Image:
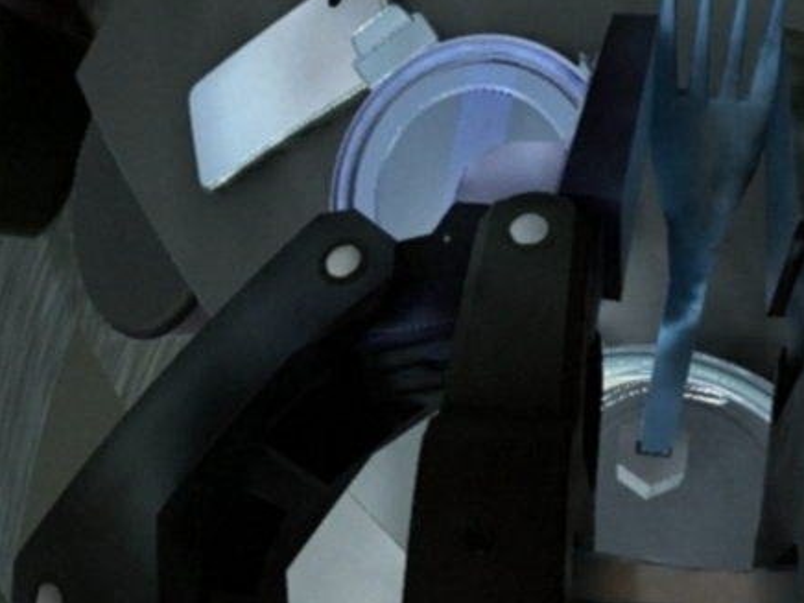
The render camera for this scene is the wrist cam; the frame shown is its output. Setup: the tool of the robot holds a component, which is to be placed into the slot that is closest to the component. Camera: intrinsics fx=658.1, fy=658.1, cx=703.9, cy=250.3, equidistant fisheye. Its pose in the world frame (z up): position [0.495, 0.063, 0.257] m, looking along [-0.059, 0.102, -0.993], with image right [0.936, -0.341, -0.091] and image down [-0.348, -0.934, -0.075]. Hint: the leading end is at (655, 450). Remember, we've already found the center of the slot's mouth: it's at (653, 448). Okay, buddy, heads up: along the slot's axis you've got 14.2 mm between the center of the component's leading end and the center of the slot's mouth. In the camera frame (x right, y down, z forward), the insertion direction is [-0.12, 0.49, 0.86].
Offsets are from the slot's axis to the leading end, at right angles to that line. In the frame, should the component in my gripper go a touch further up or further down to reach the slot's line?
up

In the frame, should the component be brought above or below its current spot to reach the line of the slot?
Above

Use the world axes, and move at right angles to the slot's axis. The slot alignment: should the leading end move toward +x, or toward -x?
+x

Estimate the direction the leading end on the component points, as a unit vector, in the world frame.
[-0.38, -0.47, -0.80]

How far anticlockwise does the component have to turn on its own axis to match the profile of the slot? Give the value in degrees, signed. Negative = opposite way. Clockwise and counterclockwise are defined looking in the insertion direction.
-3

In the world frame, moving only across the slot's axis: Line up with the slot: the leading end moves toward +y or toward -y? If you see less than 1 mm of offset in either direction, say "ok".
+y

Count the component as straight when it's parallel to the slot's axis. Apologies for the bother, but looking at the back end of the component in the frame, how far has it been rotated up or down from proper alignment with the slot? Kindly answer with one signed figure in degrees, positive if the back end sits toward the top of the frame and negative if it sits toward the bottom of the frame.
+10°

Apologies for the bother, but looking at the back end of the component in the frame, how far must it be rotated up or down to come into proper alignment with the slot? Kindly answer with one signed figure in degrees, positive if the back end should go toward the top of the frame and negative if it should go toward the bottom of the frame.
-10°

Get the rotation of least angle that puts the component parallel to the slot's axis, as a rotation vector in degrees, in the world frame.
[9, -4, -2]

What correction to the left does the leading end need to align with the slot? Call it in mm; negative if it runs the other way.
-0.2

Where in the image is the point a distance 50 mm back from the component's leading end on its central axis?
(665, 381)

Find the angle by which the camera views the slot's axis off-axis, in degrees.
13 degrees

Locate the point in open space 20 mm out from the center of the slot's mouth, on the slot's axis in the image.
(657, 435)

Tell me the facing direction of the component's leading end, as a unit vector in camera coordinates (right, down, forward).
[-0.12, 0.63, 0.77]

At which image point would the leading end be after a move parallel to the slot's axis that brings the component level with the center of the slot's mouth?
(653, 458)

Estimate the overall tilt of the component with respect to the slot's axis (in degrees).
10 degrees
